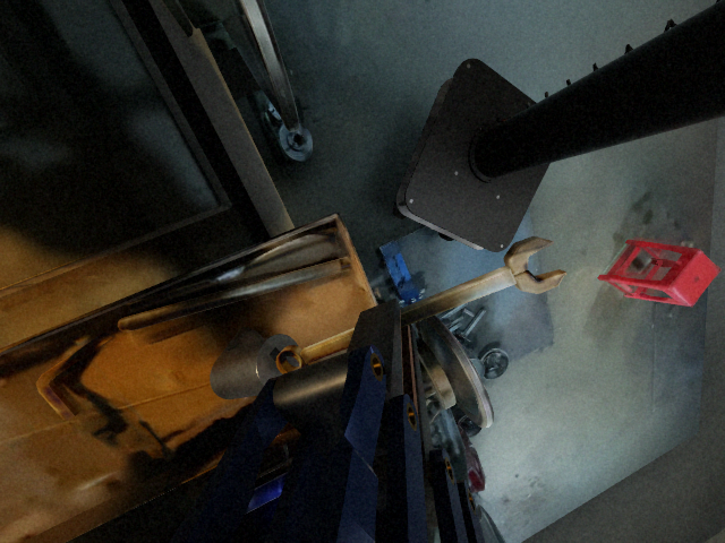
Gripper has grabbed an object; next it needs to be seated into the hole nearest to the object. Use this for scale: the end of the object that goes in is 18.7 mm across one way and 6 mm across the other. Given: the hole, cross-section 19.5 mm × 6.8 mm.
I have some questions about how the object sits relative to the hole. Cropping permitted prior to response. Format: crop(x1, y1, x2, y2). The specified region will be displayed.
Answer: crop(240, 290, 380, 430)
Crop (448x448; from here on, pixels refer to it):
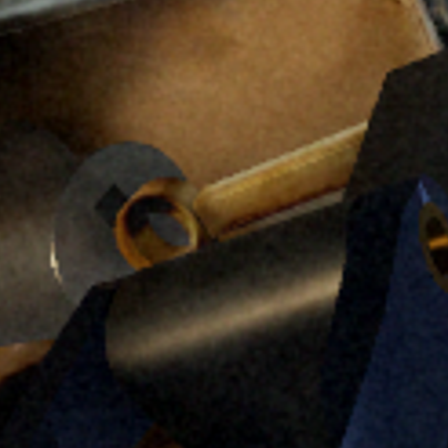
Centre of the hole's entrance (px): (133, 228)
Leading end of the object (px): (131, 244)
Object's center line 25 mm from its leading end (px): (233, 203)
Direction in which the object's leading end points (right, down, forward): [-0.86, 0.43, 0.28]
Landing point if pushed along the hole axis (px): (110, 249)
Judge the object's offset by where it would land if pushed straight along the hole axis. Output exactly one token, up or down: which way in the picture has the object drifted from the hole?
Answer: down
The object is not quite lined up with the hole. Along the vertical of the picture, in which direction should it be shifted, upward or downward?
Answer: Upward
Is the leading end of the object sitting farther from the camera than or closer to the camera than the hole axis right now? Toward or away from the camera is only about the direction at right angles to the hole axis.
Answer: Closer
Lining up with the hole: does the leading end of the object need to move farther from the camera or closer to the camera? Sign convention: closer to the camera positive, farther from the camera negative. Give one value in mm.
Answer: -5.9
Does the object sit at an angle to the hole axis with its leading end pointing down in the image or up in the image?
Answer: Down
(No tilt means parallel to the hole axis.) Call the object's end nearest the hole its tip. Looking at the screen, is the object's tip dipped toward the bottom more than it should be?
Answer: Yes
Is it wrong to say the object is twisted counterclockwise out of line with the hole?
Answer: Yes
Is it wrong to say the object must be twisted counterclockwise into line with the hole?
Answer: No
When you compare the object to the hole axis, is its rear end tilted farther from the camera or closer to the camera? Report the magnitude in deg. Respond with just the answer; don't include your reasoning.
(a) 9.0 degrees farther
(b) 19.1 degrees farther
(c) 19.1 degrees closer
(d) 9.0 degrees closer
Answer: a
